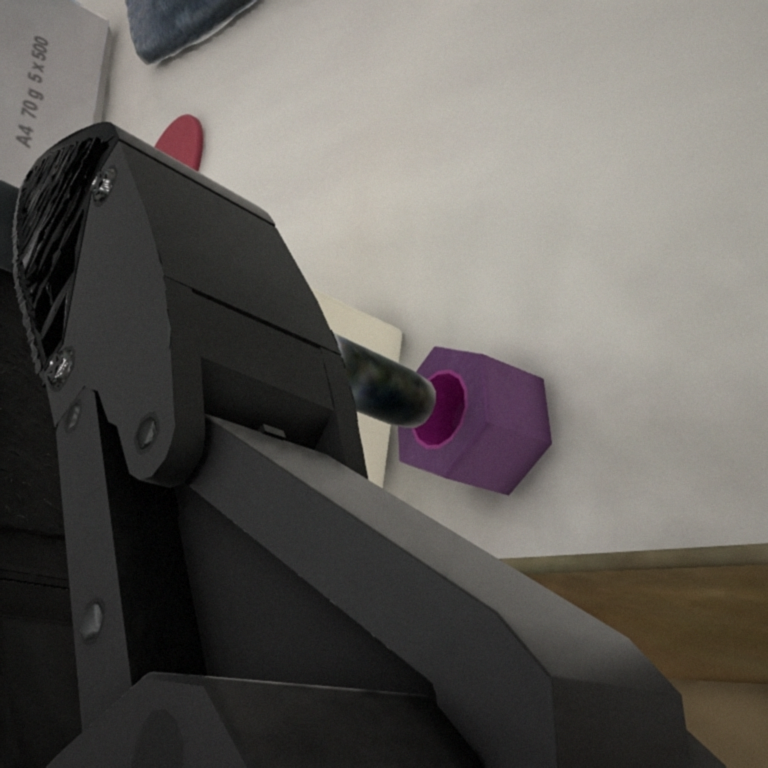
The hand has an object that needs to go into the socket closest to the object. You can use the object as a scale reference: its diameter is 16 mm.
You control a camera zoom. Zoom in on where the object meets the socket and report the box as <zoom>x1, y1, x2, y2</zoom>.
<zoom>290, 290, 560, 560</zoom>
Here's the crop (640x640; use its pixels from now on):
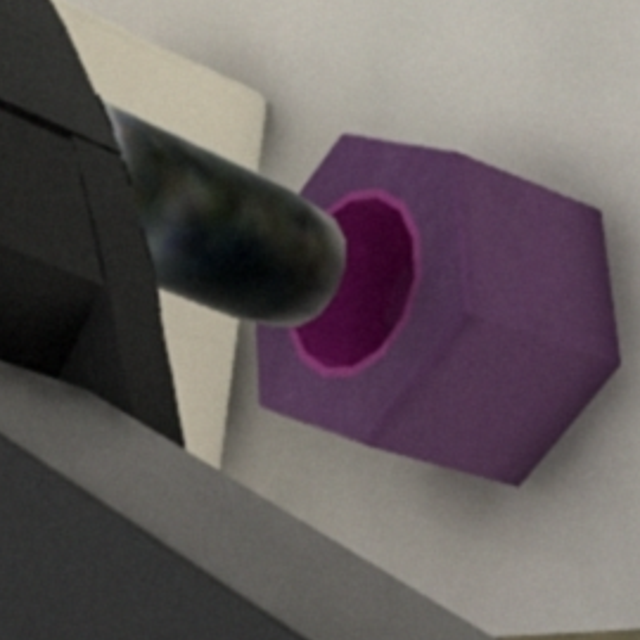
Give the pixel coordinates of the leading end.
[303, 270]
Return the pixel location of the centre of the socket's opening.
[351, 282]
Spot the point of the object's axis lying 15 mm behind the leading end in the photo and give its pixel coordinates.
[215, 232]
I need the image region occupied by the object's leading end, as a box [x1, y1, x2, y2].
[257, 211, 351, 330]
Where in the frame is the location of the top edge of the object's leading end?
[326, 211]
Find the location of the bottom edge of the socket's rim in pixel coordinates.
[323, 366]
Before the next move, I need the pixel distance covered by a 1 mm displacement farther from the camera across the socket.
5.4
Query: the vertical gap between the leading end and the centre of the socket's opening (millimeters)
12
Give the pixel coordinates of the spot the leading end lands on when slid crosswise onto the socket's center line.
[277, 257]
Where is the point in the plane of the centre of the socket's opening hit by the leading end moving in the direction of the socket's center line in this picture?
[378, 295]
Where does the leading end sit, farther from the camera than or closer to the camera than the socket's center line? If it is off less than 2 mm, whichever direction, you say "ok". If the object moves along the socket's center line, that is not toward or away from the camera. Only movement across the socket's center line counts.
closer
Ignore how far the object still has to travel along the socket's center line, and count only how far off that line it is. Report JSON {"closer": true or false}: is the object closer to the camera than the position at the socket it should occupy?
{"closer": true}
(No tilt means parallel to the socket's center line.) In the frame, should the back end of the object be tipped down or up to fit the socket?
down
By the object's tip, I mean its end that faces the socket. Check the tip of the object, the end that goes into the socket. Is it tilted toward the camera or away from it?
Away from it
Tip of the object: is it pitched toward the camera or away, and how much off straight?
Away, 7°
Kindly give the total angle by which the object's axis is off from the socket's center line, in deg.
7
